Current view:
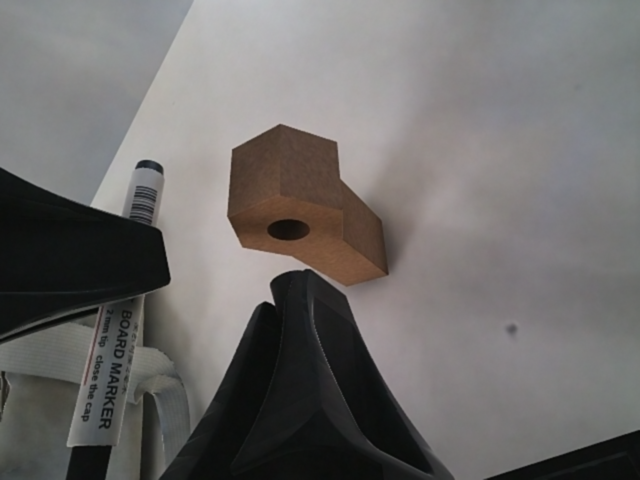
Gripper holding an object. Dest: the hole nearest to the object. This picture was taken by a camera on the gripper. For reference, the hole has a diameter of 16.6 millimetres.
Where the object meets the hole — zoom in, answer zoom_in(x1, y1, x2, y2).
zoom_in(240, 210, 360, 330)
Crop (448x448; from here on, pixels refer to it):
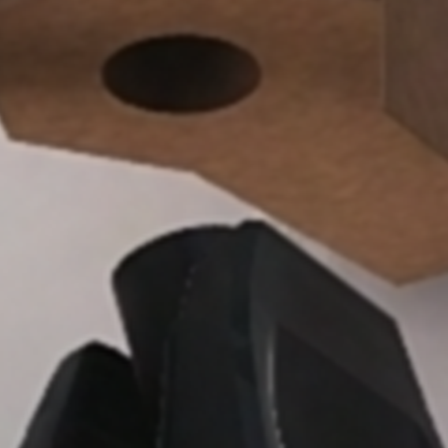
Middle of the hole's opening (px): [181, 76]
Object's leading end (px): [182, 262]
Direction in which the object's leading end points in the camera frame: [-0.30, -0.82, 0.49]
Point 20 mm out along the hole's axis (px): [183, 254]
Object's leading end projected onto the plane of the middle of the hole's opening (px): [180, 76]

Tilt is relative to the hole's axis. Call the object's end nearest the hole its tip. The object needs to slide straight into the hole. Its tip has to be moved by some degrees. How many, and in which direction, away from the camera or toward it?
4 degrees, toward the camera.

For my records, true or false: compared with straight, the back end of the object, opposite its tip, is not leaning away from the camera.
True
